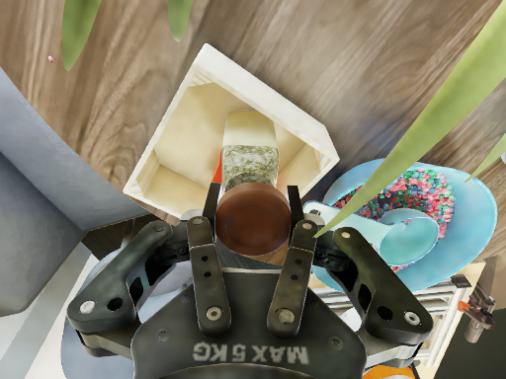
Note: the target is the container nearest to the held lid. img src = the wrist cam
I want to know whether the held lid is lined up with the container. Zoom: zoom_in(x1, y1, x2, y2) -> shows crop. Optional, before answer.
zoom_in(170, 140, 320, 290)
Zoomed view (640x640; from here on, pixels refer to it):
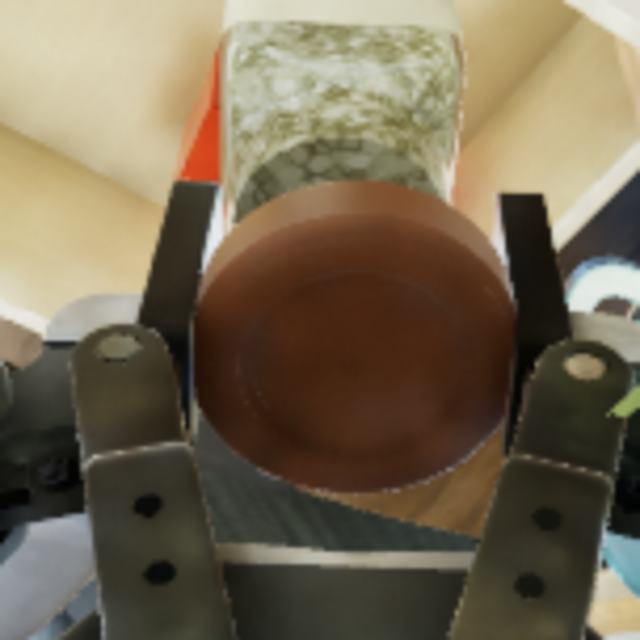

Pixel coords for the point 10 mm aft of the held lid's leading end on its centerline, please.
[355, 361]

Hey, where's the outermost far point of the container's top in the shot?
[339, 318]

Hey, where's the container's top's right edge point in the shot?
[455, 231]

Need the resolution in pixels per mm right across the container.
6.3

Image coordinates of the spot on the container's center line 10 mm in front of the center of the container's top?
[339, 270]

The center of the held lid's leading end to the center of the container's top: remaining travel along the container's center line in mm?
27.8 mm

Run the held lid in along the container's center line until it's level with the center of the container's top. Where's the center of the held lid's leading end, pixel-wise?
[353, 202]

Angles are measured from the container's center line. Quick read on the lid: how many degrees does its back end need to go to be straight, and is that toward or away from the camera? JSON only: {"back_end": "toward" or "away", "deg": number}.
{"back_end": "away", "deg": 8}

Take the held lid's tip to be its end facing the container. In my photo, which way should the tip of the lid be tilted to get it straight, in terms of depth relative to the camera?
Toward the camera

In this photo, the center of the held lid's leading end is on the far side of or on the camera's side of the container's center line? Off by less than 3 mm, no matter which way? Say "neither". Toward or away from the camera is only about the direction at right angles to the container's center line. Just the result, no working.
camera's side

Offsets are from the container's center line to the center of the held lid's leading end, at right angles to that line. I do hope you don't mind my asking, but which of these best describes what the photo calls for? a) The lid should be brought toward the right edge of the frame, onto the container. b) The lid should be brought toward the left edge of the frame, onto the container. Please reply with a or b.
b

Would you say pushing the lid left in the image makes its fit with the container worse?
No
